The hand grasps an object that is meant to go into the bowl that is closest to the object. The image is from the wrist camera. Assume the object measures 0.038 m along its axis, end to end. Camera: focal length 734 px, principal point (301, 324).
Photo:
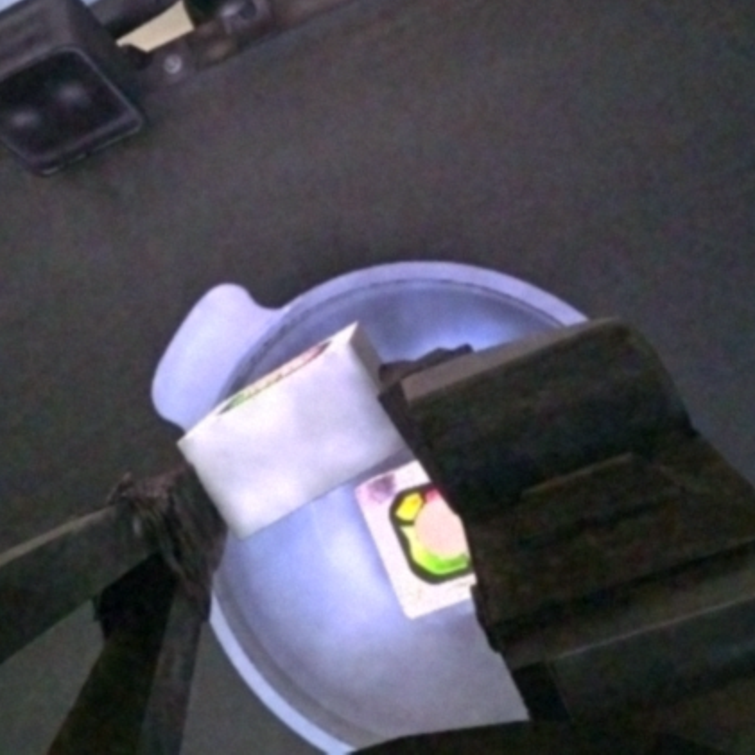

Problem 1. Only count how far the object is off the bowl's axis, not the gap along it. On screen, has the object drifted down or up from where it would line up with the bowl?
Up
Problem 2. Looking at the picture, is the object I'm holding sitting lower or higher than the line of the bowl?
higher
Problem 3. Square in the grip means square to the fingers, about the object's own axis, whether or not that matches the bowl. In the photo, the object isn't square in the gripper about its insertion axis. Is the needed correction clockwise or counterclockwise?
Clockwise
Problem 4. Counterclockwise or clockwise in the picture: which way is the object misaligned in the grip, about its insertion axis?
counterclockwise
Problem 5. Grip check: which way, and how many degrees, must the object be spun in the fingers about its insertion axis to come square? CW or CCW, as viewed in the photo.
CW 8.4°
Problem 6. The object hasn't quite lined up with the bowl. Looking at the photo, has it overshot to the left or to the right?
It has overshot to the left.
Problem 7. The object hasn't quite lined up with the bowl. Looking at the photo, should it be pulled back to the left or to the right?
It should be pulled back to the right.
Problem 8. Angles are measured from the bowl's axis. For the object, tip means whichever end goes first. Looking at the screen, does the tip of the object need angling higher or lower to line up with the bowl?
Lower
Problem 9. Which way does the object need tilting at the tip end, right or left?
Right
